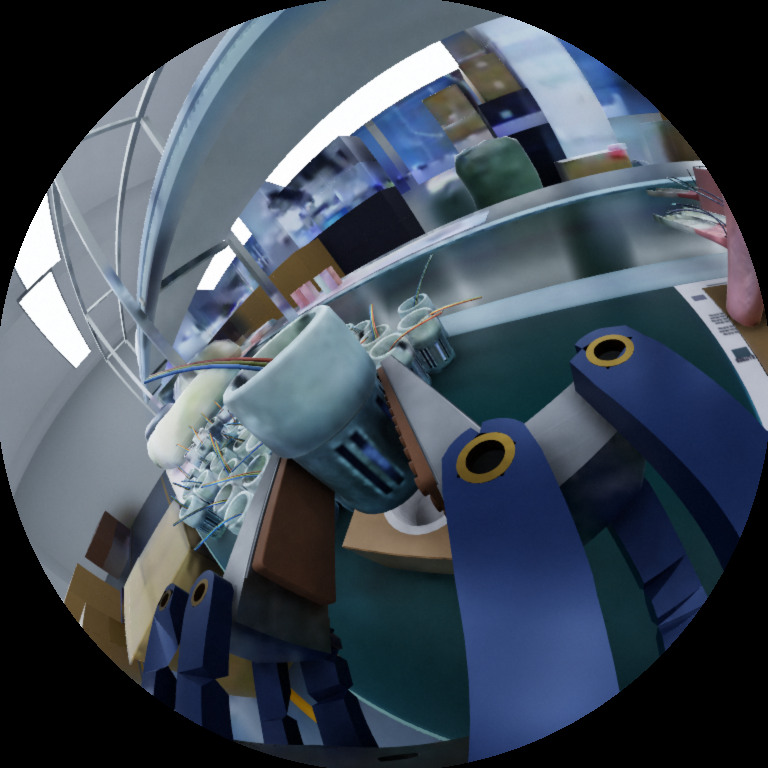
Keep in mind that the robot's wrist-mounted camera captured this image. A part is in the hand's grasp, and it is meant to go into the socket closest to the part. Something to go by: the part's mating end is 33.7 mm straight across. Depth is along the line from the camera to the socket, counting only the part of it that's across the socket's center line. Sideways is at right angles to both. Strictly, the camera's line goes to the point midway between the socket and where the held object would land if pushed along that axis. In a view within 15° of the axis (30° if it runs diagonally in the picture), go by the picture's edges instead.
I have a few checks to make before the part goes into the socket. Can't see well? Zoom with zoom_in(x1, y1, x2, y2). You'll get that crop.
zoom_in(200, 200, 590, 590)
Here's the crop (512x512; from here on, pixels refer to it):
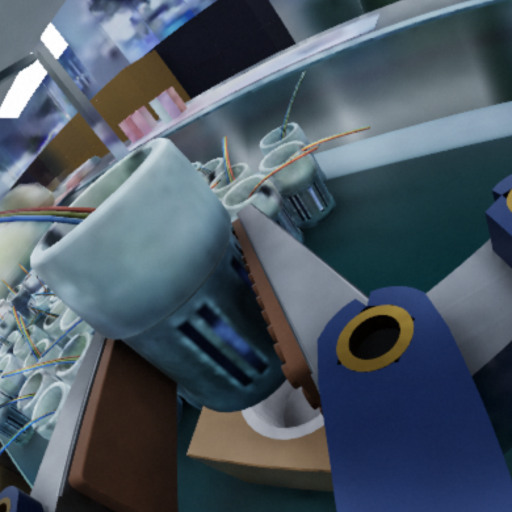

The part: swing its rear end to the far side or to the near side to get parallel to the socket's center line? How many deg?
0°

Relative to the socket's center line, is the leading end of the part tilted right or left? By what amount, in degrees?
0°

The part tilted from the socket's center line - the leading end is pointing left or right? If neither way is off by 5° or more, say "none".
none

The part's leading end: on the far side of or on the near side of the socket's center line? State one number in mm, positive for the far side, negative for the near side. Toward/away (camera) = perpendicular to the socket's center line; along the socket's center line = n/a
-9.2

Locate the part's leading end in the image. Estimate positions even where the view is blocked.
(243, 352)

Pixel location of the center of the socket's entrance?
(293, 379)

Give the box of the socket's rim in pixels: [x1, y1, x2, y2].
[248, 335, 343, 428]

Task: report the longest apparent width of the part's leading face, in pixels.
133 px

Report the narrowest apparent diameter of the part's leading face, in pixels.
90 px

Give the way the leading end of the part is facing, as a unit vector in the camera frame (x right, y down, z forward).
[0.53, 0.70, 0.48]

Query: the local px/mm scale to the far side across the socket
2.3

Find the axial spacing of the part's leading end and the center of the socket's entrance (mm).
33.9 mm

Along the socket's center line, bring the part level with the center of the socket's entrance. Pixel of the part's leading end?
(300, 403)

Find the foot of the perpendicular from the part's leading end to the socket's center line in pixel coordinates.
(238, 324)

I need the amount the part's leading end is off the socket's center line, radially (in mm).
10.2 mm
